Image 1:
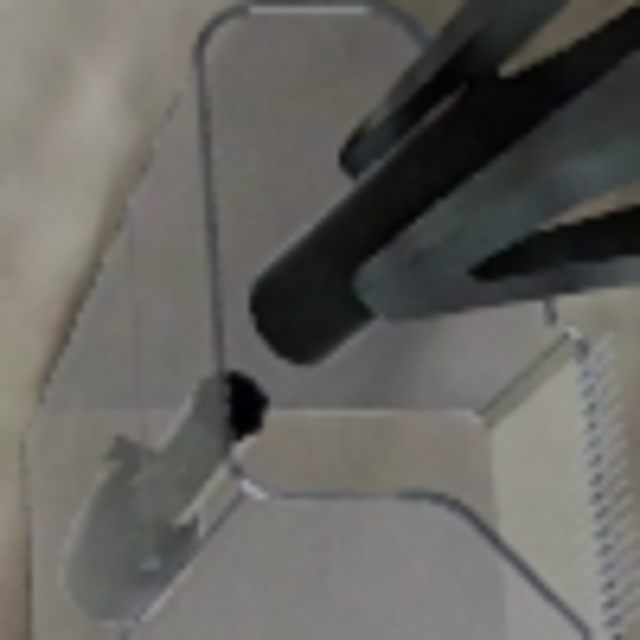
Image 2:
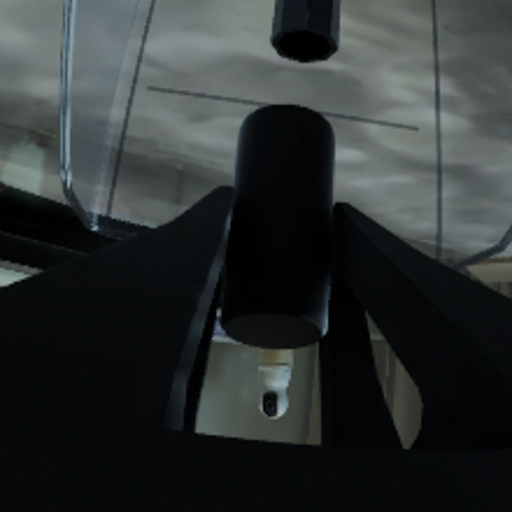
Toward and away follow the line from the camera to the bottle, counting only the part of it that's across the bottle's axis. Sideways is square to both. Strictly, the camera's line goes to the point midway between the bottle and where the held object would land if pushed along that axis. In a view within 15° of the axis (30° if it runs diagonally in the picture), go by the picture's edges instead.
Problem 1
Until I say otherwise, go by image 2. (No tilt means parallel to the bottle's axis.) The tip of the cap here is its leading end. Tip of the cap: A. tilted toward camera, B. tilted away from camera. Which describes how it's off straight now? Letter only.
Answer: B
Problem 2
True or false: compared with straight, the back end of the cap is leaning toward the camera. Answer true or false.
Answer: true
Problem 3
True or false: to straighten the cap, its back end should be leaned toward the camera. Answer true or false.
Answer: false
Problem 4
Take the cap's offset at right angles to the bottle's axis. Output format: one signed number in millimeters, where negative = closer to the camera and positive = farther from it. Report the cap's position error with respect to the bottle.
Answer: -2
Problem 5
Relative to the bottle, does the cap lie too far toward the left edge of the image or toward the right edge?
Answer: It lies too far toward the left edge.
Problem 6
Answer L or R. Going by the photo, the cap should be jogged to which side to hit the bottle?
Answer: R
